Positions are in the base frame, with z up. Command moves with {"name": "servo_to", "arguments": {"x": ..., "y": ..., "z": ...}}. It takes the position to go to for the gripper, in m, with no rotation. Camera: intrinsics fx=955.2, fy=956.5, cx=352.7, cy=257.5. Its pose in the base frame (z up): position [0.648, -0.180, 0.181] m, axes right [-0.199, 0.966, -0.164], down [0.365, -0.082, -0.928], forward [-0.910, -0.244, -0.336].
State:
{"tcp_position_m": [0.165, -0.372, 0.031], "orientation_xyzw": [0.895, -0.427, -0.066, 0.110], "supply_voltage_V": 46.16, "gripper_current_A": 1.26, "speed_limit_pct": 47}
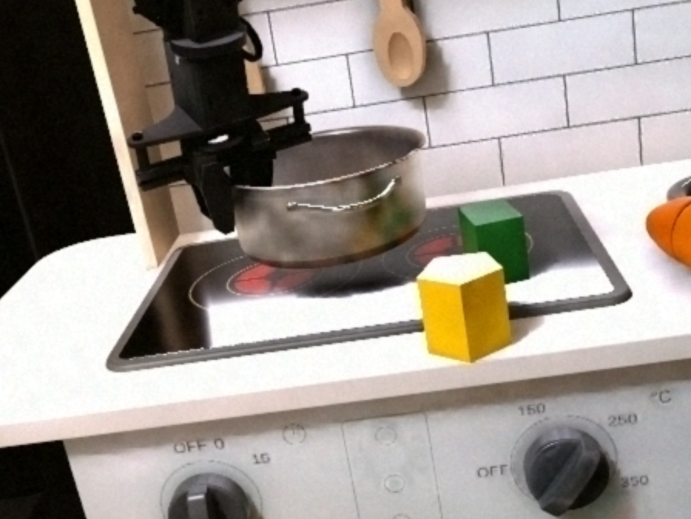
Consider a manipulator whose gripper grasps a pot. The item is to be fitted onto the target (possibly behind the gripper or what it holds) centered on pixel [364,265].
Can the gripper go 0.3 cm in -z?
{"name": "servo_to", "arguments": {"x": 0.165, "y": -0.372, "z": 0.028}}

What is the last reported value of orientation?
[0.895, -0.427, -0.066, 0.110]
